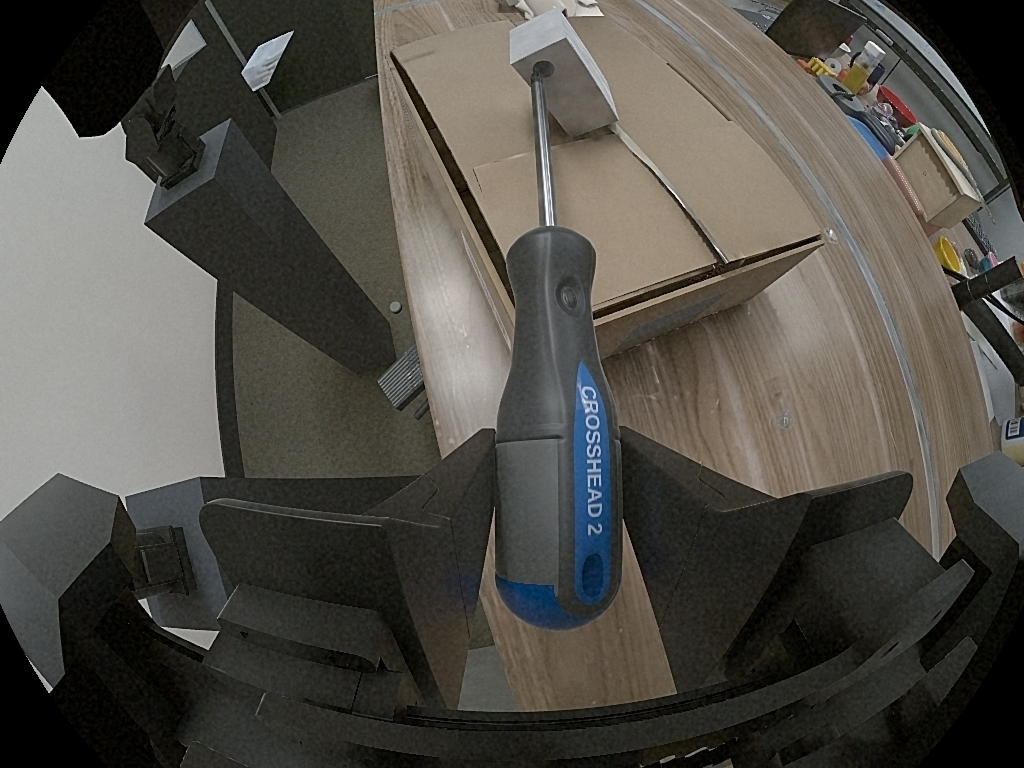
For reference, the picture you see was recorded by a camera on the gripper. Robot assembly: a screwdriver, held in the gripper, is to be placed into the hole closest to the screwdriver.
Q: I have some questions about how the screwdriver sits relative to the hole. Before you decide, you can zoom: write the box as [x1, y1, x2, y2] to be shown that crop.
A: [490, 20, 590, 120]
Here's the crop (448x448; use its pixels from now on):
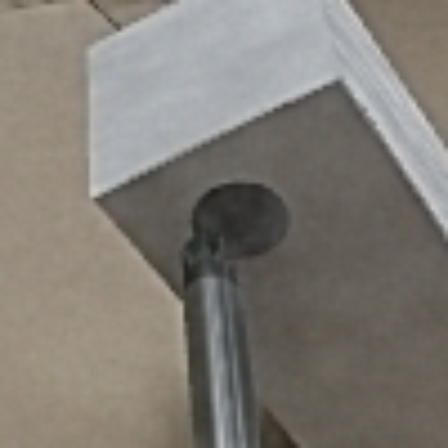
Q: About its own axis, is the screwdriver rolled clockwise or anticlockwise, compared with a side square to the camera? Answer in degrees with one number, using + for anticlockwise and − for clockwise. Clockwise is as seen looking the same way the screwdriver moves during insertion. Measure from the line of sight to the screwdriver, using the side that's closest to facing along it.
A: 15
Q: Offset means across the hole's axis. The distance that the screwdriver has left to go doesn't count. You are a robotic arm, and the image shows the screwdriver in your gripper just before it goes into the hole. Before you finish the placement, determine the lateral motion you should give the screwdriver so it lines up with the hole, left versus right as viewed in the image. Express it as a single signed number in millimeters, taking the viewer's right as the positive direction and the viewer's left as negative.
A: +3.7 mm
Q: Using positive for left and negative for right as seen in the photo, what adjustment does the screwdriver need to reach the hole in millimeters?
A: -3.7 mm
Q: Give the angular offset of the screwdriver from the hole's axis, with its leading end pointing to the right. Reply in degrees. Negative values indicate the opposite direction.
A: 0
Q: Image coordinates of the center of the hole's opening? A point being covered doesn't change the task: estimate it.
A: [240, 220]
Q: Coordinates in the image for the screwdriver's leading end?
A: [206, 234]
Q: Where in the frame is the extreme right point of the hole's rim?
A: [290, 217]
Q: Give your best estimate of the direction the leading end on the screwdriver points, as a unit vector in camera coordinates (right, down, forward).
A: [-0.01, -0.97, 0.23]
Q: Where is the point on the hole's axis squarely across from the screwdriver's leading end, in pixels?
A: [242, 233]
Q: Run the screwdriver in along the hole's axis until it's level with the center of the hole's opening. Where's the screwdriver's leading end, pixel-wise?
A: [204, 221]
